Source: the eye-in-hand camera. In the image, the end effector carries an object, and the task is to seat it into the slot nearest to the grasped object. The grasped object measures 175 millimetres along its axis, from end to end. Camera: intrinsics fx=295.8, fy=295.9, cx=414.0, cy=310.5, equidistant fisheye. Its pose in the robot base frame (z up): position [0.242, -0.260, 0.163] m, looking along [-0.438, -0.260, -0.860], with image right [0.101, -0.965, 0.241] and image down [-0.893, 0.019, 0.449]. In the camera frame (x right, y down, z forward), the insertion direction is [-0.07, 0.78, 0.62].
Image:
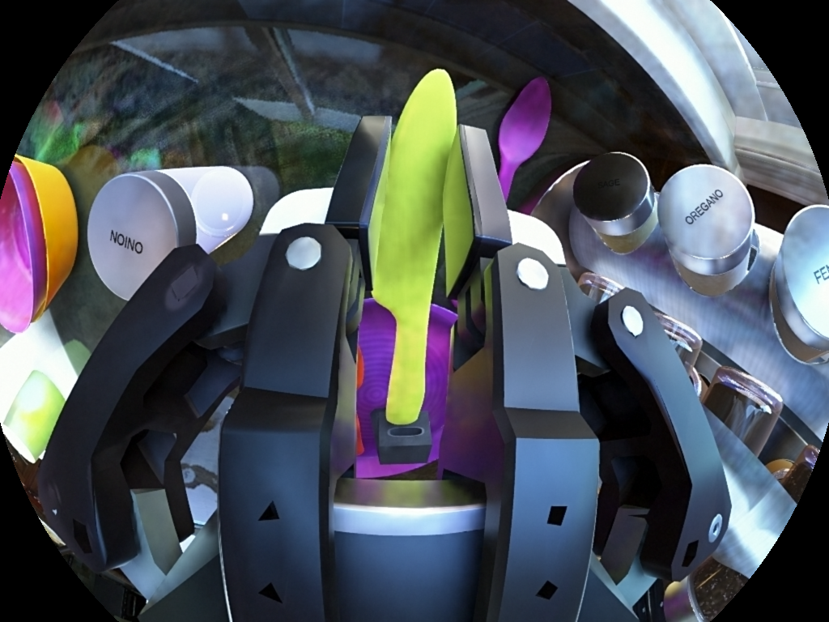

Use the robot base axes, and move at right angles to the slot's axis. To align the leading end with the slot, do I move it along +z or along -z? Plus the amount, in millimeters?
+z, 1.3 mm
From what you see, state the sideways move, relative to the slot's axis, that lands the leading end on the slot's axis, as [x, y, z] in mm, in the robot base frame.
[0.0, -2.8, 1.3]
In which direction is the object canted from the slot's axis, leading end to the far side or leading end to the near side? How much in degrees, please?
far side, 5°
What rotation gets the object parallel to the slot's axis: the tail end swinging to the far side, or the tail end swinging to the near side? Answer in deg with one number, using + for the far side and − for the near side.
5
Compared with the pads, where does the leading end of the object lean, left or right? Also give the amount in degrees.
right, 3°
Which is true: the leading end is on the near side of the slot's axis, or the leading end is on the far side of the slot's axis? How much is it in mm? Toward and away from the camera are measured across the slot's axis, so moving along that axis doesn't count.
far side, 0.4 mm
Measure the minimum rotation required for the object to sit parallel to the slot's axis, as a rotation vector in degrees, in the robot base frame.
[0, 5, -1]
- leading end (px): [401, 423]
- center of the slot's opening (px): [405, 431]
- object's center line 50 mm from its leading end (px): [406, 380]
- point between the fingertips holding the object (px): [419, 150]
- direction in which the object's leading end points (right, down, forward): [-0.08, 0.72, 0.69]
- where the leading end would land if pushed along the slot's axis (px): [401, 430]
